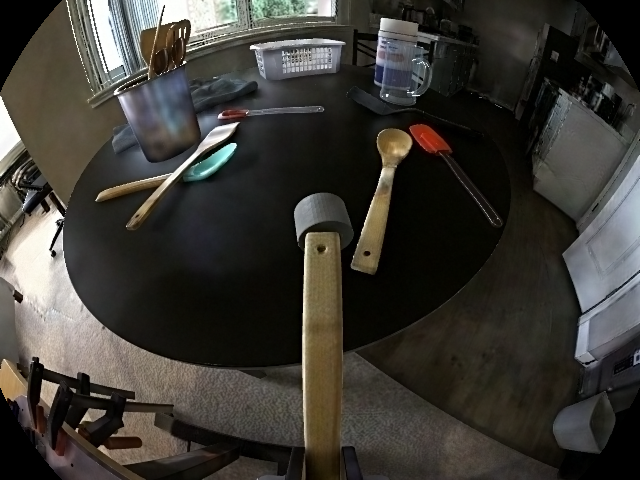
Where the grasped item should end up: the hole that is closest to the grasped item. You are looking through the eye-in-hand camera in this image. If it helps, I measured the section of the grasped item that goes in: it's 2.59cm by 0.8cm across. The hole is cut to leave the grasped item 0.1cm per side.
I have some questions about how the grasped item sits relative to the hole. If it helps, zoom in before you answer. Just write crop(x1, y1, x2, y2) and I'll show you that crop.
crop(220, 150, 430, 360)
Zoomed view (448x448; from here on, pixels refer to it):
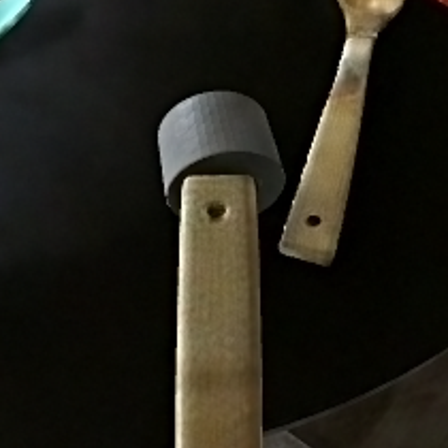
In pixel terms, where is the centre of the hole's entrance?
(226, 191)
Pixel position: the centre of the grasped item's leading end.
(218, 179)
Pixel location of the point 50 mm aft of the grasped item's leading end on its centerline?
(217, 308)
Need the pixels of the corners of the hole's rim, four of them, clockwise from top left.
(189, 190), (261, 177), (261, 192), (192, 205)
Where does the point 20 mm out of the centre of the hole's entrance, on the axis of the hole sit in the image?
(236, 234)
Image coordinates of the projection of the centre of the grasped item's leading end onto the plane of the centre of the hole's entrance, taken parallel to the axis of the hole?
(215, 165)
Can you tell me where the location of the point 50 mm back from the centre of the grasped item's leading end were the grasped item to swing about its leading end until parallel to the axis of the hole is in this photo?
(246, 306)
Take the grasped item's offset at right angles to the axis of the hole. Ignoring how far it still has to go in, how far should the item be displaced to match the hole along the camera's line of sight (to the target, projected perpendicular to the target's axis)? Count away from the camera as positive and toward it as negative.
+17 mm
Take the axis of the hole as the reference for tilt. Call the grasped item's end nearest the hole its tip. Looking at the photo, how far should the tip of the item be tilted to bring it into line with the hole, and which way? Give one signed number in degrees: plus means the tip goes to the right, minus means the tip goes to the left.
-10°
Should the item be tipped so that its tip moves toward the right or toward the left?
Its tip should move toward the left.
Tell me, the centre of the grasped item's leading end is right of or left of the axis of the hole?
left
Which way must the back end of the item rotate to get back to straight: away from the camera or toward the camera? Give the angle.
Away from the camera, 2°
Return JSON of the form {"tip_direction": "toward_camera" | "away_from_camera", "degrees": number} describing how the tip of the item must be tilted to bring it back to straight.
{"tip_direction": "toward_camera", "degrees": 2}
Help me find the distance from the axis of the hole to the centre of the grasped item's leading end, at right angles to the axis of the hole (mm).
17 mm
